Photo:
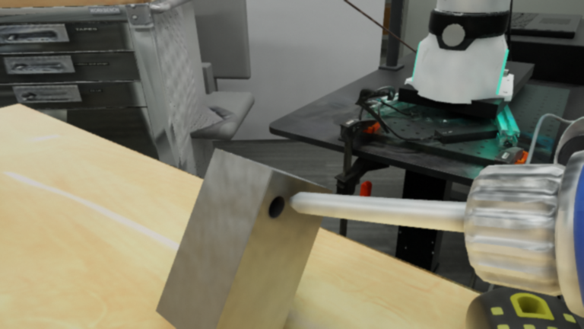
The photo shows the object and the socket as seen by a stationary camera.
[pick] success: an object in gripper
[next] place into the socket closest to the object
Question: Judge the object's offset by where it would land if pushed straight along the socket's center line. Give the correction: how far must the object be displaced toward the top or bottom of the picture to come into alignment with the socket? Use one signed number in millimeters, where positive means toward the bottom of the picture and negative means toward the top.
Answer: +3.5 mm
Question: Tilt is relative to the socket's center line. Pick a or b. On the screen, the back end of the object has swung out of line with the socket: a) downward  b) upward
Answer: b
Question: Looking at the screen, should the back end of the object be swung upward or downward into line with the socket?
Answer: downward
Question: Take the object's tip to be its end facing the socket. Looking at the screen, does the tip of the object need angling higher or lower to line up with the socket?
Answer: Higher
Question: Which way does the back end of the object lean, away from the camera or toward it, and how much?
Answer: Toward the camera, 17 degrees.
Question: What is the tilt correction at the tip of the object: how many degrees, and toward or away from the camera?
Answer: 17° toward the camera
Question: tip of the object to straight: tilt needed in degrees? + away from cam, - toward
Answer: -17°
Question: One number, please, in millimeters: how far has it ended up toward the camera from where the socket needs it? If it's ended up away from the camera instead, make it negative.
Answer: -2.0 mm
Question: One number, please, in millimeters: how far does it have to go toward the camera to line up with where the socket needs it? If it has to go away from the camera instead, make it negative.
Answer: +2.0 mm
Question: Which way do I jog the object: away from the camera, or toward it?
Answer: toward
